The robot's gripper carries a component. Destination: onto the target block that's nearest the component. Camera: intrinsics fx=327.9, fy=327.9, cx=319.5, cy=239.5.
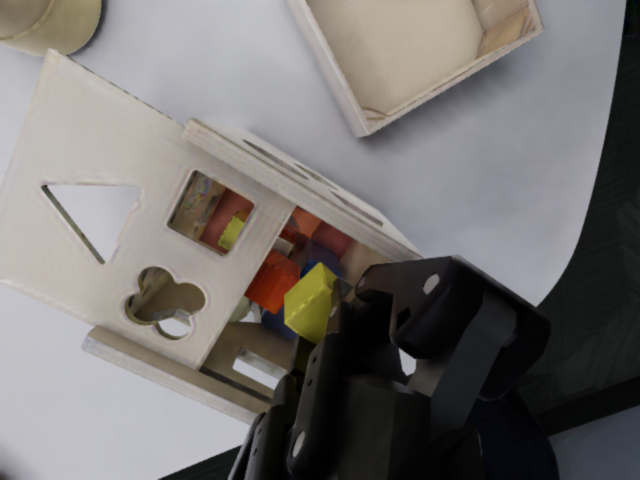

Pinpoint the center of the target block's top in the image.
(316, 284)
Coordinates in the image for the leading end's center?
(319, 293)
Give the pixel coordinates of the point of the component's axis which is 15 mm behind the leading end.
(322, 307)
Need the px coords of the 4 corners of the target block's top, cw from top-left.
(309, 259), (343, 279), (322, 309), (288, 290)
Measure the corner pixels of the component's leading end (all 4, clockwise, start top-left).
(282, 295), (320, 260), (355, 292), (318, 324)
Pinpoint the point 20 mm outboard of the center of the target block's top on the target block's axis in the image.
(316, 296)
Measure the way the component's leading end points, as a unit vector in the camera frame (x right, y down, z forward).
[-0.11, -0.34, 0.93]
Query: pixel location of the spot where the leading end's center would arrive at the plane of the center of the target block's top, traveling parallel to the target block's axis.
(317, 264)
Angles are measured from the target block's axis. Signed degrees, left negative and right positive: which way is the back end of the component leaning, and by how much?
+4°
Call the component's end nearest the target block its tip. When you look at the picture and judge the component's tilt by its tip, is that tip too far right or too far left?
The tip is too far left.
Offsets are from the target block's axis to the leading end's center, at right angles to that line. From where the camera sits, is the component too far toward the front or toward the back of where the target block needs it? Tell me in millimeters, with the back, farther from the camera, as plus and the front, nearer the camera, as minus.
-16 mm
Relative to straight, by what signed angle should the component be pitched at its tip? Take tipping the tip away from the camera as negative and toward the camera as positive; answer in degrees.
-4°
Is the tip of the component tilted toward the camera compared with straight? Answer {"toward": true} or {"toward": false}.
{"toward": true}
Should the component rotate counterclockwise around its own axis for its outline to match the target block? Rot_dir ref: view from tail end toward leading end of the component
Yes
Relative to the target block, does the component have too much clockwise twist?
Yes.
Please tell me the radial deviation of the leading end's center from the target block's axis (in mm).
17
